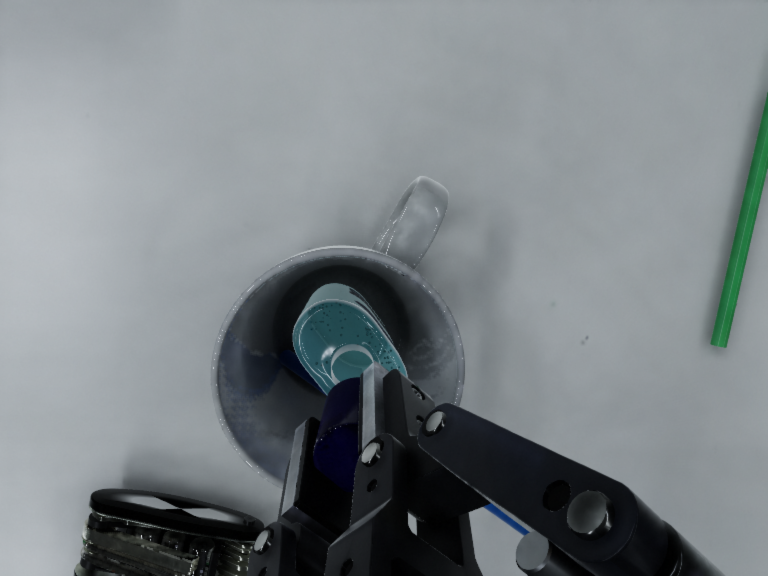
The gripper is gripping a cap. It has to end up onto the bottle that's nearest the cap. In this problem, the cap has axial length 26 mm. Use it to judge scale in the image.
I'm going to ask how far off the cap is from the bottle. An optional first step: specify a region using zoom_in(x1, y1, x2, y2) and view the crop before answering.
zoom_in(270, 310, 460, 500)
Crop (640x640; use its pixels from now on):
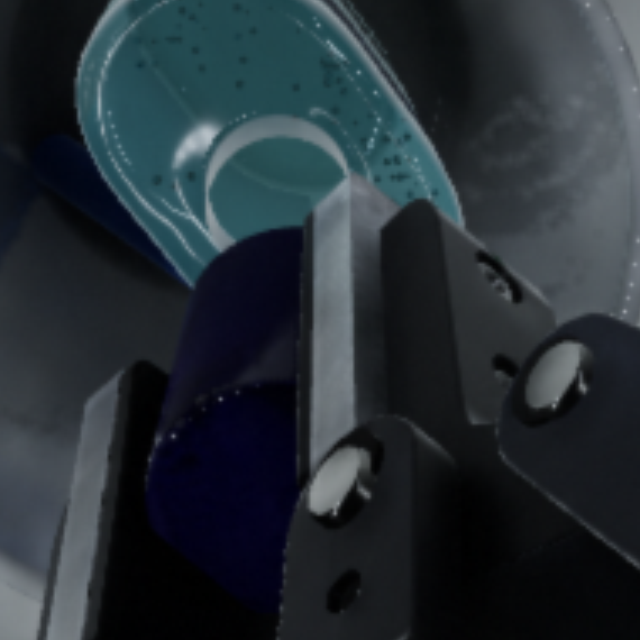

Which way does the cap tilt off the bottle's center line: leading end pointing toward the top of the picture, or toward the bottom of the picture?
up

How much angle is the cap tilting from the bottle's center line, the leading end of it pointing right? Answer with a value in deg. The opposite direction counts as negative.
5

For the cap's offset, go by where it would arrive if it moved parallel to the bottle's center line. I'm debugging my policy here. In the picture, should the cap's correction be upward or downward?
Upward

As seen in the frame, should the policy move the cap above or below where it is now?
Above
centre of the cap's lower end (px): [302, 328]
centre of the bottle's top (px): [282, 184]
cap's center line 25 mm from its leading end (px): [284, 494]
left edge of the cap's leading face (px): [184, 326]
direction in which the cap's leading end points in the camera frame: [0.02, -0.34, 0.94]

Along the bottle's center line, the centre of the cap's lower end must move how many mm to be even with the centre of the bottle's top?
Can't tell exactly from nearly end-on: probably 20 to 41 mm. A side view would help.
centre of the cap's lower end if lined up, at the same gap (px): [286, 242]
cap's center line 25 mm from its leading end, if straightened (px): [311, 426]
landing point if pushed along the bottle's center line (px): [296, 261]
